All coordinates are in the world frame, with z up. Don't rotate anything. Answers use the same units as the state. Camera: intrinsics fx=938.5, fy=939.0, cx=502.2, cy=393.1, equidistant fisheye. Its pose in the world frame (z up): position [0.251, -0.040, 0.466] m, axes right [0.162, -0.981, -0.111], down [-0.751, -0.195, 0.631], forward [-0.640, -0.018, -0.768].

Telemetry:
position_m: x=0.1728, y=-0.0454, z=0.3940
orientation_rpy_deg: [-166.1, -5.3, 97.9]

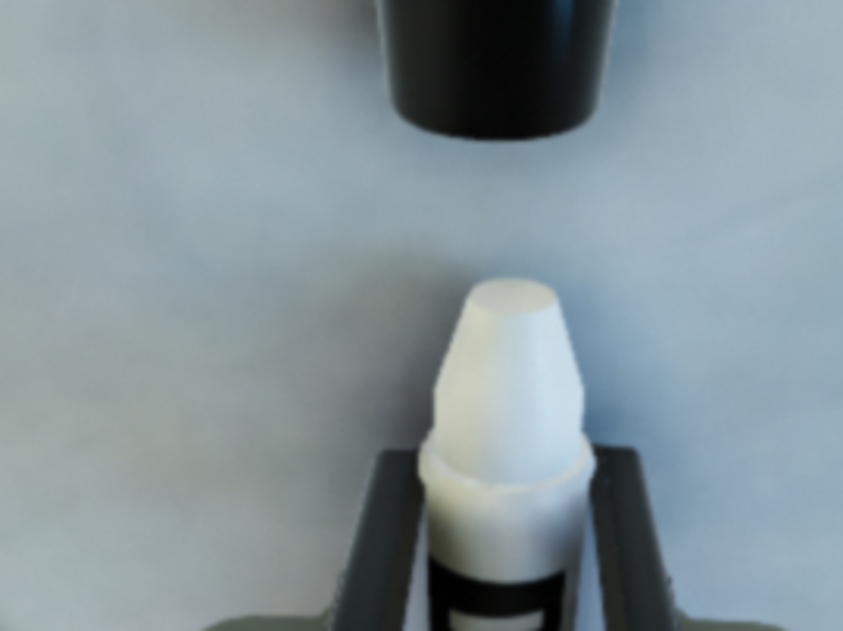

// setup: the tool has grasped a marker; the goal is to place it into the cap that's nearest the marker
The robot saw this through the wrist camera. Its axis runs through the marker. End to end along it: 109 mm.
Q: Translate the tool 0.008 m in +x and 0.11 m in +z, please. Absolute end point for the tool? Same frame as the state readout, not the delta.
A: x=0.1808, y=-0.0454, z=0.5040
